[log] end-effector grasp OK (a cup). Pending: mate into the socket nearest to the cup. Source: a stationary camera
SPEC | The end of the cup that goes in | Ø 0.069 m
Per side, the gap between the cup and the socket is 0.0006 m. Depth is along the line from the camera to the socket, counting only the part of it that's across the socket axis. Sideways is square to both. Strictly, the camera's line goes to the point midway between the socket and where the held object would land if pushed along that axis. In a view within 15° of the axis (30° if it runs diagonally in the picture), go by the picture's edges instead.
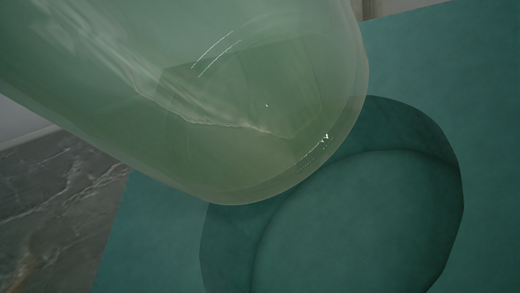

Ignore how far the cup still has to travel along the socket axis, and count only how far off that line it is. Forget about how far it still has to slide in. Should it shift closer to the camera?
Yes
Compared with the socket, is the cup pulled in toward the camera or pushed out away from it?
Pushed out
